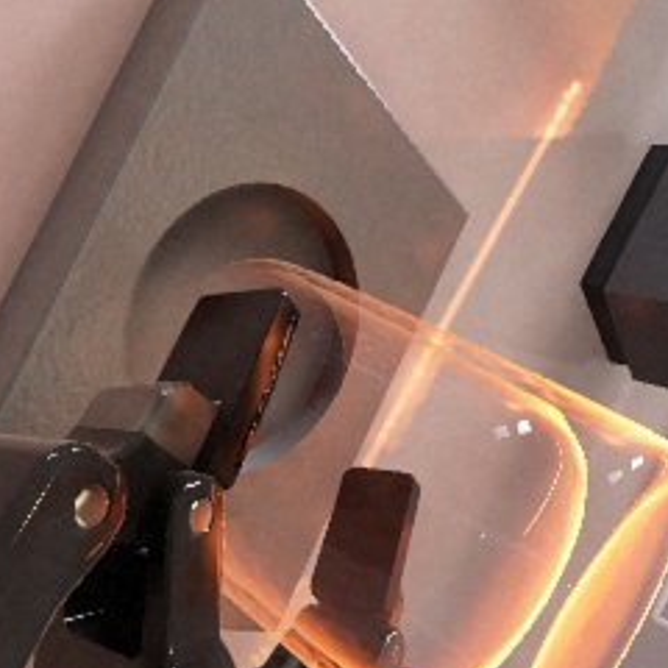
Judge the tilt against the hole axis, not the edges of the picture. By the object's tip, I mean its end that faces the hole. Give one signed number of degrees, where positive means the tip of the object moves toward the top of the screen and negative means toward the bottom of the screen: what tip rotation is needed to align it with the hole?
-4.3

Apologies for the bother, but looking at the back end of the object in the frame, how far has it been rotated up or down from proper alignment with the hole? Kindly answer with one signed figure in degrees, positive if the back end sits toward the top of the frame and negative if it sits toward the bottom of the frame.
-4.3°

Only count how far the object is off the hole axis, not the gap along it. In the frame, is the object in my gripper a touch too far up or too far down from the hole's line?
down
